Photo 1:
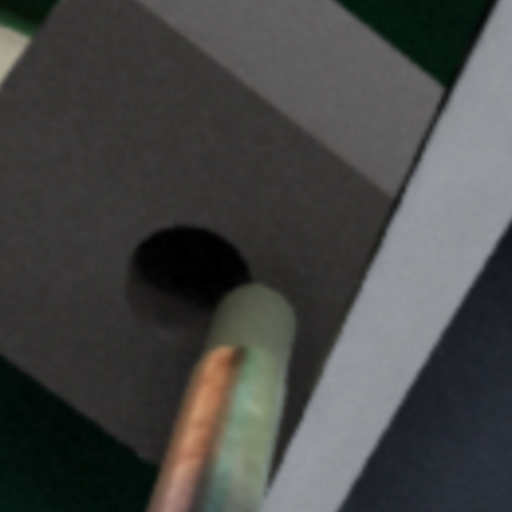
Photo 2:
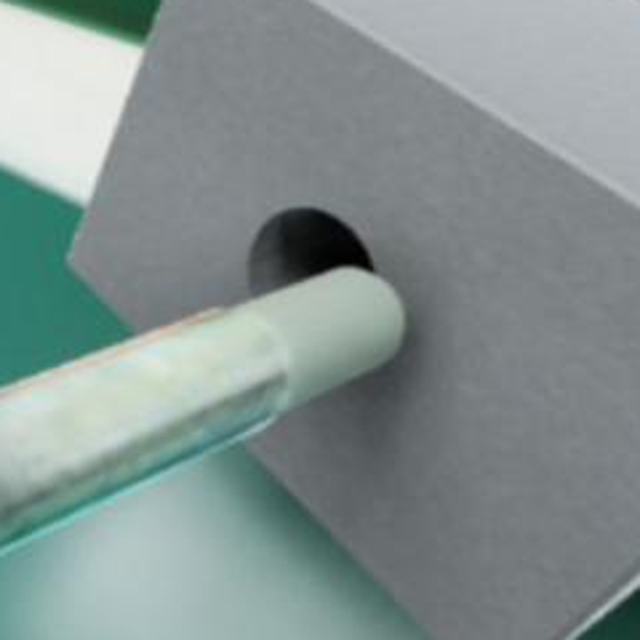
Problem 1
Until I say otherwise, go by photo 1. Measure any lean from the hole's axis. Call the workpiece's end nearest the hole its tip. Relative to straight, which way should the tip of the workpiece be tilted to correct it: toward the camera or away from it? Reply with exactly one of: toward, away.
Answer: away

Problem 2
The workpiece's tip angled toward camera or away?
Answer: toward

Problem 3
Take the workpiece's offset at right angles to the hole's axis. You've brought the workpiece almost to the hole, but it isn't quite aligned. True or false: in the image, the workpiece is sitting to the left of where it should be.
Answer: False

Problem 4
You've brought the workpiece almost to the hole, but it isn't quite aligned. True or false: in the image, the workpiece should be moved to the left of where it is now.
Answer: True
